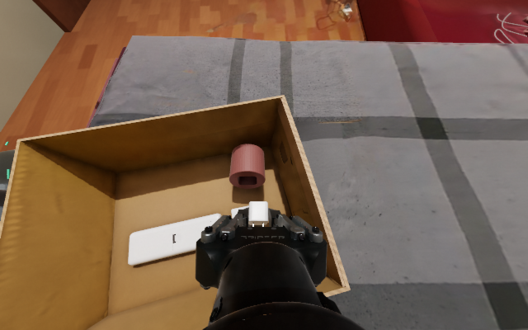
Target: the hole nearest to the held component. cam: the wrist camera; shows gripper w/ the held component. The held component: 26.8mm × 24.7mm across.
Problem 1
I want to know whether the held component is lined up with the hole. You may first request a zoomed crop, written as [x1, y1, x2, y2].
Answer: [210, 150, 310, 250]
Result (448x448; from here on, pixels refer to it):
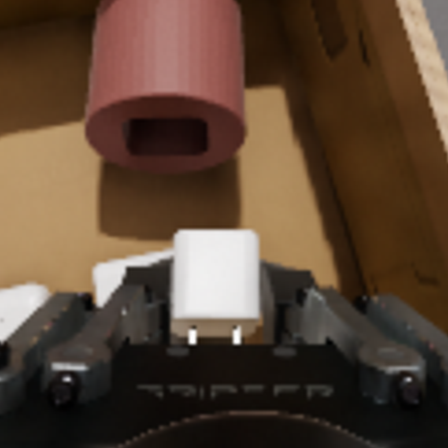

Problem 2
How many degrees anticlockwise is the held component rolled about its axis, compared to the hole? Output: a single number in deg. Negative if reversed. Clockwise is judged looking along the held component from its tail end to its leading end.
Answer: -4

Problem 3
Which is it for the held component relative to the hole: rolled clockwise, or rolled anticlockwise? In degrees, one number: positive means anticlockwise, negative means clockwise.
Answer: -4

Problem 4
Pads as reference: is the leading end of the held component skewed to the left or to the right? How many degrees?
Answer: 0°

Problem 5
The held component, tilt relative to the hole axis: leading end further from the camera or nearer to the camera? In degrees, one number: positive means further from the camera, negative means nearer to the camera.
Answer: -2

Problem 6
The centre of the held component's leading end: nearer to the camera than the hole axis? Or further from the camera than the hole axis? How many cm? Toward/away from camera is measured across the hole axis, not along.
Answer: Hard to tell from this view: somewhere between 0.60 cm further and 1.80 cm further. A closer look or another angle would help.

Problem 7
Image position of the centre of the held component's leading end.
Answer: (214,240)

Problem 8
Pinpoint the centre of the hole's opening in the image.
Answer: (166,137)

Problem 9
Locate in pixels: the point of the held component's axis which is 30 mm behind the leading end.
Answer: (214,336)

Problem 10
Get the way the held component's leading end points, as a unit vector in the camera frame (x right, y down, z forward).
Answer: [-0.01, -0.84, 0.55]

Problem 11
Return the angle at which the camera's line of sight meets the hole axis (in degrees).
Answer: 61°

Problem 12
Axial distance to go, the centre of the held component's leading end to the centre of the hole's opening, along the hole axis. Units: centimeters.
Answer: 3.22 cm

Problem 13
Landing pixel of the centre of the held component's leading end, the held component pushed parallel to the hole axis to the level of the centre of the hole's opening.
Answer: (213,152)
